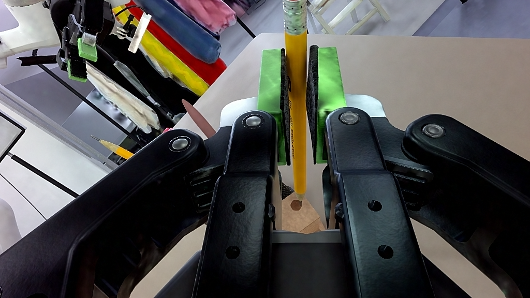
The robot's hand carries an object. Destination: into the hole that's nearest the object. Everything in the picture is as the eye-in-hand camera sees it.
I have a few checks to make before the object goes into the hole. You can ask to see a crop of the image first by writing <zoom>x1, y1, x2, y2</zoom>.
<zoom>250, 150, 350, 250</zoom>
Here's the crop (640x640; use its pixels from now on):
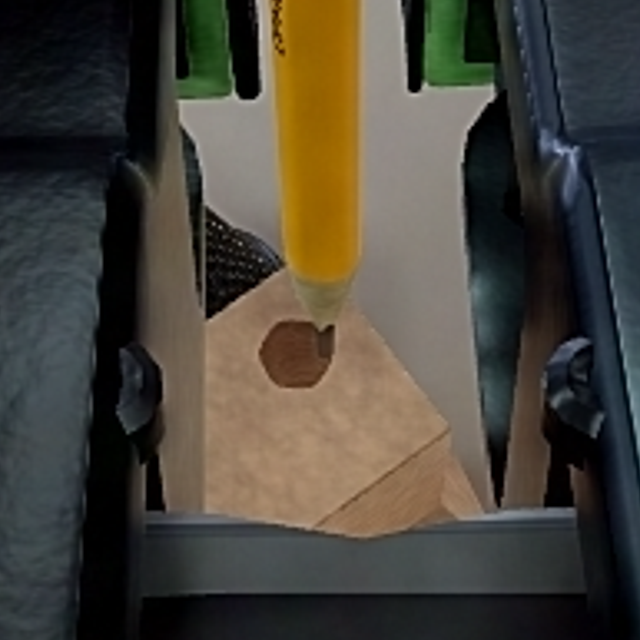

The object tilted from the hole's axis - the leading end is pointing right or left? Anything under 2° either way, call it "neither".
neither

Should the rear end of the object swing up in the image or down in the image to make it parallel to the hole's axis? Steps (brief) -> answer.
Leading end at [325, 355]
50 mm back along its center line: [318, 130]
If it were straight, that would be at [312, 210]
The difference has a component of 81.9 px up in the image
At about 10.74 px/mm, that's 81.9 / 10.74 = 7.6 mm
Its rear end leans asin(7.6 / 50) = 9° that way, so its leading end points down in the image
=> down

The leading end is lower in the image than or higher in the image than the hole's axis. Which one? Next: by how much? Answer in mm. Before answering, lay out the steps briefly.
Leading end at [325, 355], hole at [295, 354]
Gap along the axis ≈ 5.5 mm
Pushed straight in, it lands at [326, 367]
Its miss has a component of 14.7 px down in the image
Scale that way ≈ 8.83 px/mm
Offset = 14.7 / 8.83 = 1.7 mm
=> 1.7 mm lower
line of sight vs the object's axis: 23°
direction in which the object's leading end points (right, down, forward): [0.10, 0.54, 0.83]
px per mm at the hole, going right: 9.0
